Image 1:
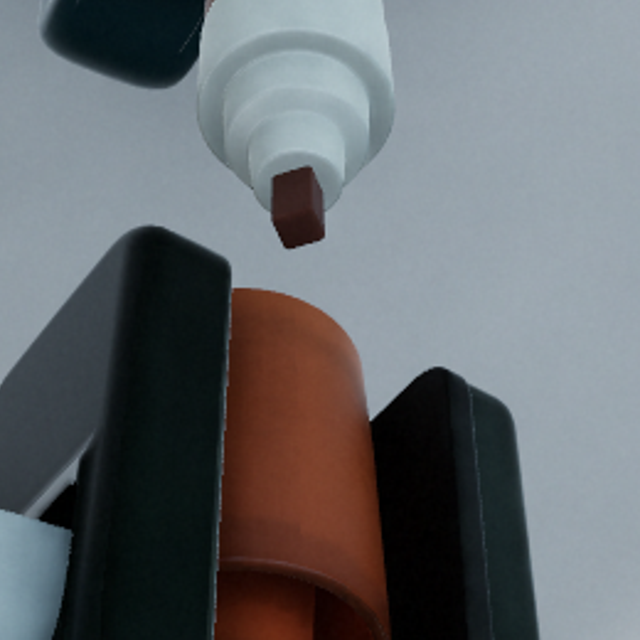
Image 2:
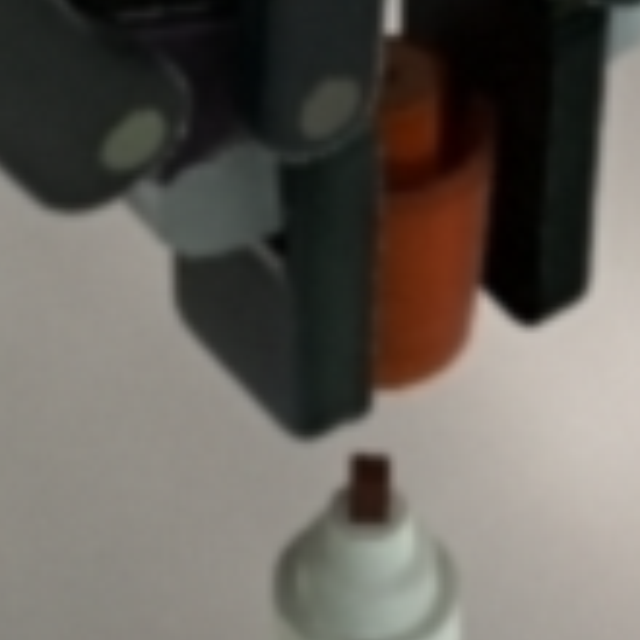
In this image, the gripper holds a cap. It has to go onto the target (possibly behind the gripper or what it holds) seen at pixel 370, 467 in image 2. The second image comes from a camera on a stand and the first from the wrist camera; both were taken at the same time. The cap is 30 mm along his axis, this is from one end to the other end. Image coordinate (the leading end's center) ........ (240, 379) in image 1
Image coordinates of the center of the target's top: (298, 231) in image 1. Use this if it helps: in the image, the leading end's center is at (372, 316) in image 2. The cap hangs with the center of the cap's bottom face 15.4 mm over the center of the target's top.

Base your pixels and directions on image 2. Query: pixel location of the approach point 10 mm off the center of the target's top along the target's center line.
(372, 396)
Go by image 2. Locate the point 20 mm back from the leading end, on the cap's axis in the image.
(379, 160)
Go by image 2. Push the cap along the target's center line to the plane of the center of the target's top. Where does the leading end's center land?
(369, 428)
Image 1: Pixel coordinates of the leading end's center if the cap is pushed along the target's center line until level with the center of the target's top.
(244, 248)
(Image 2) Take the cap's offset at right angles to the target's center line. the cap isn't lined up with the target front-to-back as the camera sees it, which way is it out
back, away from the camera
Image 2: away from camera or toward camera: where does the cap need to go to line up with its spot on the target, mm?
toward camera, 4.7 mm
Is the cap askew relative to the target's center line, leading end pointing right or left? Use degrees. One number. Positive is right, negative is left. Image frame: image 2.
-1
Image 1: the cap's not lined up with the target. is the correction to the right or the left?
to the right
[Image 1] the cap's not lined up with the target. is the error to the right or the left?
to the left
